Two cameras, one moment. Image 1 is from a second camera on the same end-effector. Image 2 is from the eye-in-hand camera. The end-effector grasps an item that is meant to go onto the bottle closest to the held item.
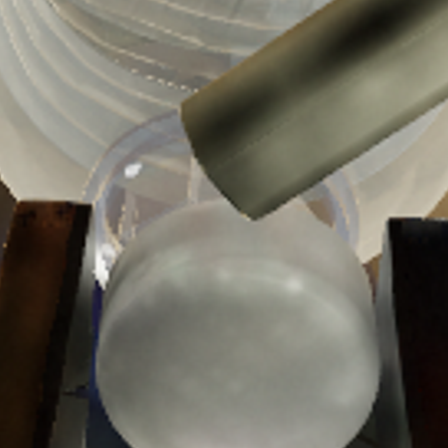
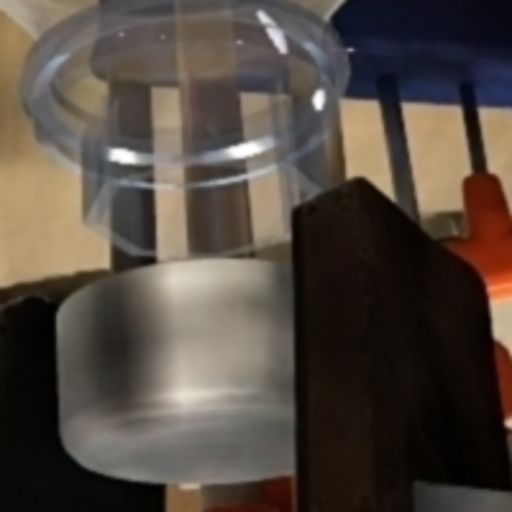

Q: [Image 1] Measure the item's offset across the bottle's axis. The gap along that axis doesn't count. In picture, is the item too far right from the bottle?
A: Yes
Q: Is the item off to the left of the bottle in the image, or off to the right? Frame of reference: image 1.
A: It's off to the right.
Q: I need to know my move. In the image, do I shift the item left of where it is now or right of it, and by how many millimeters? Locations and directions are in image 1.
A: Left of it, 3 mm
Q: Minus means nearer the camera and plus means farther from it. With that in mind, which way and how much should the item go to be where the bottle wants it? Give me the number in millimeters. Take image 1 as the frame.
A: +3 mm
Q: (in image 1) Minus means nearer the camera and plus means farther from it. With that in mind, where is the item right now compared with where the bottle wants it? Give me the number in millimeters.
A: -3 mm
